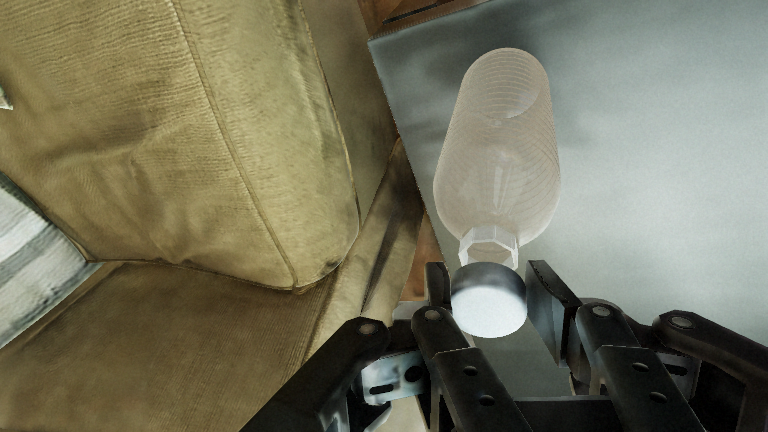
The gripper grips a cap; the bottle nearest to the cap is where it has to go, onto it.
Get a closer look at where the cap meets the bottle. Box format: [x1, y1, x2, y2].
[400, 220, 530, 350]
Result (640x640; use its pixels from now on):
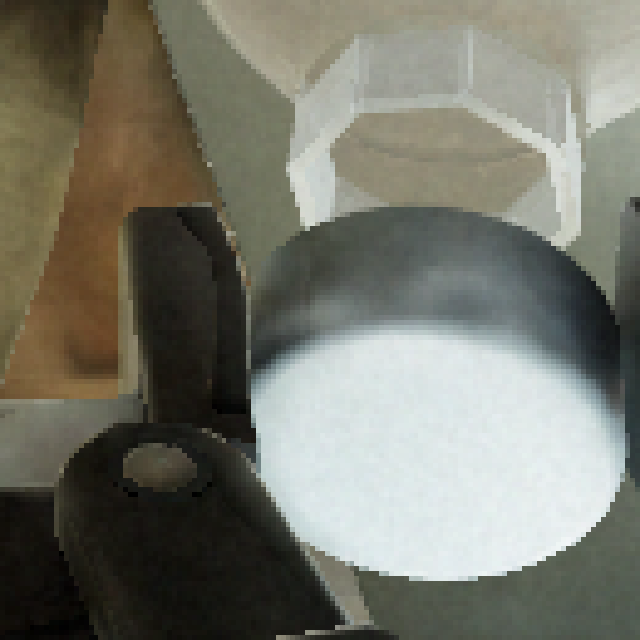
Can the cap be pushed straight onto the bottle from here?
Not yet. Shift the cap 2.8 mm towards the camera. Then guide it straight on.
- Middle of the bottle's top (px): (432, 200)
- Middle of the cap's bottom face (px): (424, 339)
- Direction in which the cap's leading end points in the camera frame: [0.22, -0.59, 0.78]
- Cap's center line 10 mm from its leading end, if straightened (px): (417, 434)
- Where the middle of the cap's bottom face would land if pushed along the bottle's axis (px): (433, 225)
